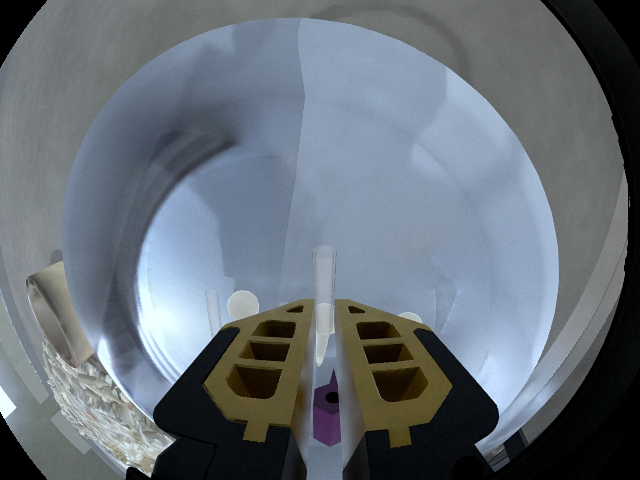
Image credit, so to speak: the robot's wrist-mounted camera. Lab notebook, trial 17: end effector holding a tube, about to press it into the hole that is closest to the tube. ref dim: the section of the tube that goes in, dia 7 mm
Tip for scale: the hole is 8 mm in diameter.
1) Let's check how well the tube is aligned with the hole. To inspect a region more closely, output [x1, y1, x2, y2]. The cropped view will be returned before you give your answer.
[200, 220, 440, 460]
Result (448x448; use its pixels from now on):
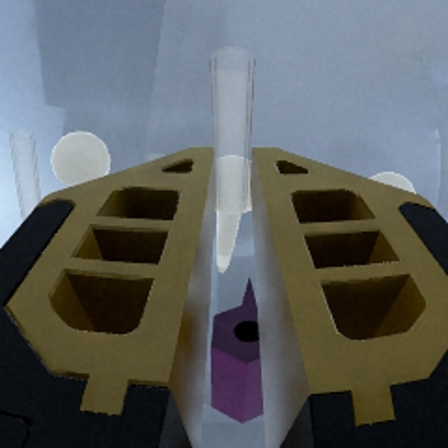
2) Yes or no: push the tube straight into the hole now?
No. Swing the tube's back end 20.1° further from the camera, pivoting on its leading end. Shift the tube 5.5 mm to the right and 1.5 mm nearer to the camera. Then slide it straight in.
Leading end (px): (231, 204)
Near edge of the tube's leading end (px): (230, 216)
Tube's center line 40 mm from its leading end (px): (232, 64)
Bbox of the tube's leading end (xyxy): [216, 191, 246, 216]
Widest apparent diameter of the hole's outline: 30 px
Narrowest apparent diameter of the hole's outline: 22 px
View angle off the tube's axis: 33.2°
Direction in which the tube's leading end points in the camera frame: [0.01, 0.81, 0.59]
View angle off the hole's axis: 37.8°
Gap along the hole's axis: 43.8 mm
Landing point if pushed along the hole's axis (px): (228, 326)
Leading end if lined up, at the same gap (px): (256, 208)
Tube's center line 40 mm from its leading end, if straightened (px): (234, 27)
